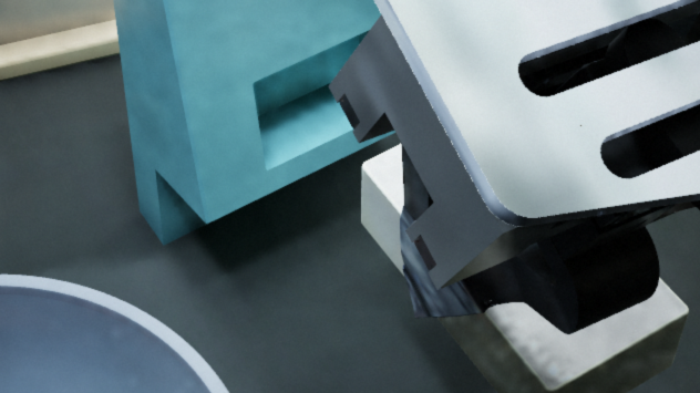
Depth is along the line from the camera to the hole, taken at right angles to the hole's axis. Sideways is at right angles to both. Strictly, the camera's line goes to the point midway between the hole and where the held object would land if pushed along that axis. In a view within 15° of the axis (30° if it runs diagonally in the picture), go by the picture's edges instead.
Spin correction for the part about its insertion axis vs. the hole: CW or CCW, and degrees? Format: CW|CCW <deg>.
CW 2
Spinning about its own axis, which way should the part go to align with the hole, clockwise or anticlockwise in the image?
It should go clockwise.
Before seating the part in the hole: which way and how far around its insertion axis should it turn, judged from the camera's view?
clockwise 2°
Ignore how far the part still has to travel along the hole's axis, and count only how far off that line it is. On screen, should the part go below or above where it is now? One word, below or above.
below
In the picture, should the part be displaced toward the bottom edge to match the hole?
Yes
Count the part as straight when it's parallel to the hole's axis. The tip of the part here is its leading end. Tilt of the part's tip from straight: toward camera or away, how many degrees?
Toward, 10°
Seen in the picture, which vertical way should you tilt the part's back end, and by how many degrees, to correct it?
Up, 7°
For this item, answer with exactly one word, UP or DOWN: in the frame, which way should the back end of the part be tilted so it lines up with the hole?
UP
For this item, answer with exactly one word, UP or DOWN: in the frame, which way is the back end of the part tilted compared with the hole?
DOWN
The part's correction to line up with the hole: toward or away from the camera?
Toward
